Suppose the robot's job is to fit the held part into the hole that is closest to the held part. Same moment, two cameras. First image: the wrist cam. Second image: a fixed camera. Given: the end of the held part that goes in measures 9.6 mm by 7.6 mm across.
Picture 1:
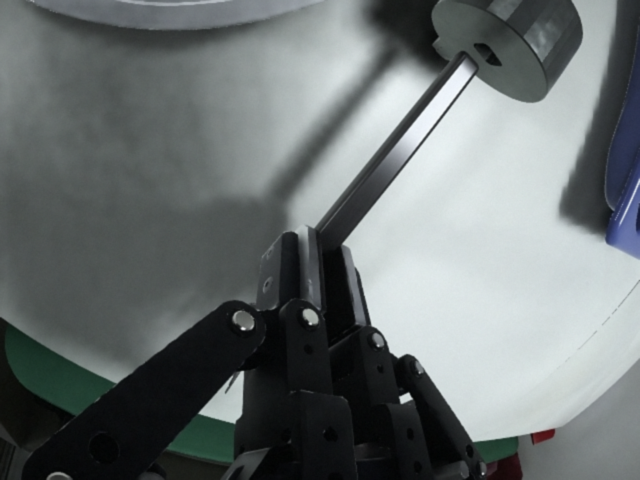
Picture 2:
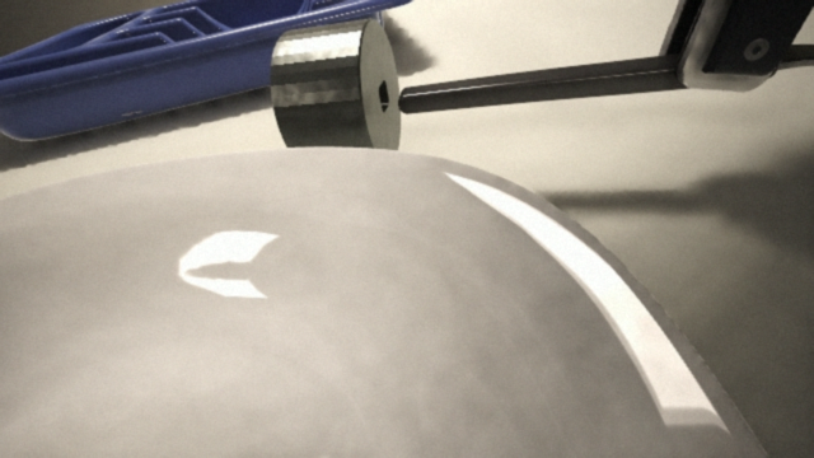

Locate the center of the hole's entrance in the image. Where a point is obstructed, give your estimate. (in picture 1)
(487, 54)

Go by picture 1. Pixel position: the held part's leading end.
(470, 57)

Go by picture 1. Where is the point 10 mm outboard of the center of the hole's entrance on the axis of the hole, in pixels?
(473, 72)

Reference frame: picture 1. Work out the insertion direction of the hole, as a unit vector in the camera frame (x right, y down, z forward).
[0.59, -0.72, -0.36]

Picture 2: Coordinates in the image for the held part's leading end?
(399, 101)

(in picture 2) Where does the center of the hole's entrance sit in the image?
(384, 96)

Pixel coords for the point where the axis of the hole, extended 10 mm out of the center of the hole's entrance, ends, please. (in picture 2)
(410, 93)

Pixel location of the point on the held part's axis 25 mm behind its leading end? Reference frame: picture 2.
(469, 94)

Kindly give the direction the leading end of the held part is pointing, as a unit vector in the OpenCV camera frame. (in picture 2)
[-0.97, 0.02, 0.23]

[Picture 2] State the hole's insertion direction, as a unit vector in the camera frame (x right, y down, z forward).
[-0.97, 0.01, 0.23]

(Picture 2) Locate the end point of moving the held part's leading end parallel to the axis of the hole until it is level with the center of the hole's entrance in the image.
(382, 103)

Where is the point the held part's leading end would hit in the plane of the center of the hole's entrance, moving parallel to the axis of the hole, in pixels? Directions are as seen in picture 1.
(479, 46)

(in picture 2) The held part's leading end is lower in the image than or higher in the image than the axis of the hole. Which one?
Lower

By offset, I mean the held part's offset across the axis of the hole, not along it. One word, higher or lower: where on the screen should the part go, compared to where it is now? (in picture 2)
higher

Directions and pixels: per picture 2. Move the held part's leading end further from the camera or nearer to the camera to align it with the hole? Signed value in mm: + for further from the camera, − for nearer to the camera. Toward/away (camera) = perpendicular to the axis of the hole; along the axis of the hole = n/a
3.4

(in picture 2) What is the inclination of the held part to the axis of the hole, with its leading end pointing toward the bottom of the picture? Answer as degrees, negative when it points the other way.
0

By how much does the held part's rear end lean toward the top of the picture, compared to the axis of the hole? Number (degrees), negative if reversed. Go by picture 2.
0

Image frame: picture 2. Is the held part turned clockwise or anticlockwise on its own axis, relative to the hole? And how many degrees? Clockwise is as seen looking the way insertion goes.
6° anticlockwise

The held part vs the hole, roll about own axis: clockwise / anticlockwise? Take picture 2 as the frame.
Anticlockwise
